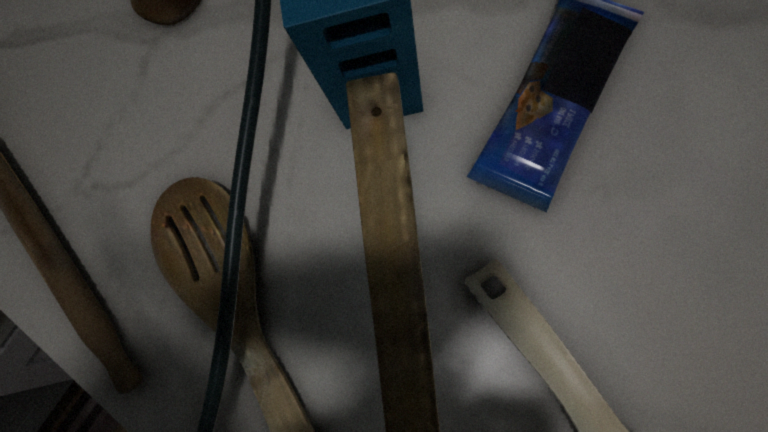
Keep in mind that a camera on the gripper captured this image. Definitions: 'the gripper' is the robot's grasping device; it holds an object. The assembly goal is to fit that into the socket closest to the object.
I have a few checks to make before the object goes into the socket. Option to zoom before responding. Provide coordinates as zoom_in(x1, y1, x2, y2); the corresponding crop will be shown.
zoom_in(200, 0, 470, 270)
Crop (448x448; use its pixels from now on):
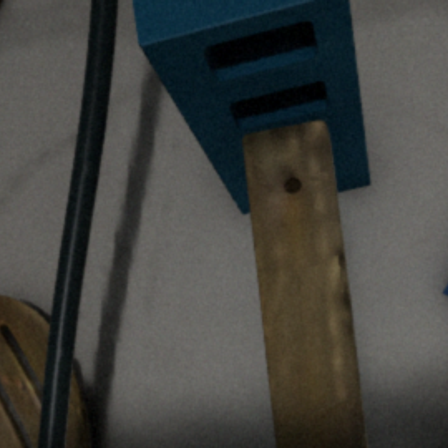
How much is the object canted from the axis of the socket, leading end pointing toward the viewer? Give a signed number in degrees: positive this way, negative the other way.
-1
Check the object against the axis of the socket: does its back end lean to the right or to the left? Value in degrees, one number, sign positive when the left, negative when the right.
4
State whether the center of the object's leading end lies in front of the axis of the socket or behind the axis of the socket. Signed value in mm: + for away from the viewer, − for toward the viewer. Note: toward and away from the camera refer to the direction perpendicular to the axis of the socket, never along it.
-6
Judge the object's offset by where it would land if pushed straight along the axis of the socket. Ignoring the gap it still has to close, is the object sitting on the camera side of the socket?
Yes
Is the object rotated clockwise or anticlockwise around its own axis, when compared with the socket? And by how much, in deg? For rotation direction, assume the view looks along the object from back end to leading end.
1 deg anticlockwise
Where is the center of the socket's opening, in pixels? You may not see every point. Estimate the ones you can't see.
(279, 106)
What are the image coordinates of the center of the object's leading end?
(285, 133)
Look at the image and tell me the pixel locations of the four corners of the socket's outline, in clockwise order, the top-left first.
(226, 104), (324, 79), (329, 108), (239, 130)
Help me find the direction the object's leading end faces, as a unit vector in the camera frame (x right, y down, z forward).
[-0.11, -0.97, 0.22]
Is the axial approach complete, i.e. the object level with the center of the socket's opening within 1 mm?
No
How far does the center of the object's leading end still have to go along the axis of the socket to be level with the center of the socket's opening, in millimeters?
13 mm
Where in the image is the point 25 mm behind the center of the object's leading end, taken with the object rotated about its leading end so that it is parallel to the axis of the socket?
(300, 214)
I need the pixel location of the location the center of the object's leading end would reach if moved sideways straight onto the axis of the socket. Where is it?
(287, 144)
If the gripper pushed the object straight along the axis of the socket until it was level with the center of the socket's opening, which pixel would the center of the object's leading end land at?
(278, 93)
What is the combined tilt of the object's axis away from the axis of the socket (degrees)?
4
